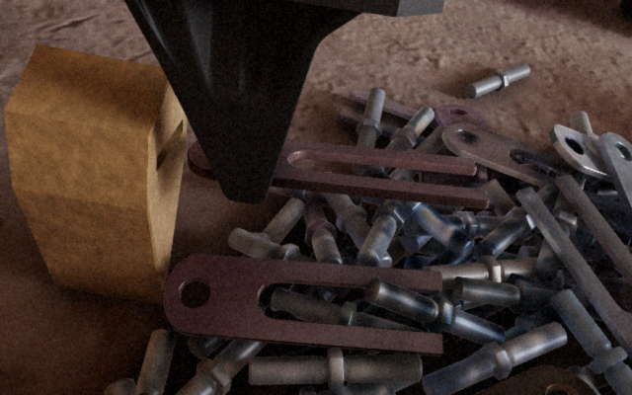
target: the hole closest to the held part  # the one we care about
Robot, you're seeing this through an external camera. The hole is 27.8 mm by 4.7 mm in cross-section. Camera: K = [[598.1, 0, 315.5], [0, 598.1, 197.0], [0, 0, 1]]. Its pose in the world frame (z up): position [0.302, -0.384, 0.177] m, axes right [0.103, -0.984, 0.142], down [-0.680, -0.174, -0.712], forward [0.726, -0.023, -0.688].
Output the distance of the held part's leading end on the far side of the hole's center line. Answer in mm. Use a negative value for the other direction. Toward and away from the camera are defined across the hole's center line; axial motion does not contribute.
1.4

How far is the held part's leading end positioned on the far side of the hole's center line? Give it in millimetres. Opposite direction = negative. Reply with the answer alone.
1.4

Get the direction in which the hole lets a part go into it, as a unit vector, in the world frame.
[0.00, 1.00, 0.00]

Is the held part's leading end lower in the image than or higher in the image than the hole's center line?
Lower

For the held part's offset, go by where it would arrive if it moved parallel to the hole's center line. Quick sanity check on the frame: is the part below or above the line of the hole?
Below

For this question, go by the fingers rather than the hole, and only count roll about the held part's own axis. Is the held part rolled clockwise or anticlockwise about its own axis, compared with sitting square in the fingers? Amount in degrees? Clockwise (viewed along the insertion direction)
0 deg

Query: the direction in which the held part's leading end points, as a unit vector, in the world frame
[-0.03, 1.00, -0.07]

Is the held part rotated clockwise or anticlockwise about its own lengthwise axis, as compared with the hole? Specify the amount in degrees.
0 deg

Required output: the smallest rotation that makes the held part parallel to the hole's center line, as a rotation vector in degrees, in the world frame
[4, 0, -2]

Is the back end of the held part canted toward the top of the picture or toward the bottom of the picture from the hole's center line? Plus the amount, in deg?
Up, 4 deg

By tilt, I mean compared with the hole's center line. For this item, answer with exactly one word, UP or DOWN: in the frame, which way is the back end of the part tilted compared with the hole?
UP

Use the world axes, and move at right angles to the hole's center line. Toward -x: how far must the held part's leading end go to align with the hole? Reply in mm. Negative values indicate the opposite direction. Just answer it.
0.0
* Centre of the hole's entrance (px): (170, 143)
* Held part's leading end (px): (188, 152)
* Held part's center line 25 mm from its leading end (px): (272, 160)
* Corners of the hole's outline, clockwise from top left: (183, 117), (182, 131), (156, 172), (156, 157)
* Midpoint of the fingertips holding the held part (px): (252, 172)
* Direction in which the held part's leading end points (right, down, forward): [-0.99, -0.10, 0.00]
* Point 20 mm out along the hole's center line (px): (237, 155)
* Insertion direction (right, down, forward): [-0.98, -0.17, -0.02]
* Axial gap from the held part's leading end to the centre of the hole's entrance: 5.4 mm
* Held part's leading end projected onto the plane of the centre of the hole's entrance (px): (170, 148)
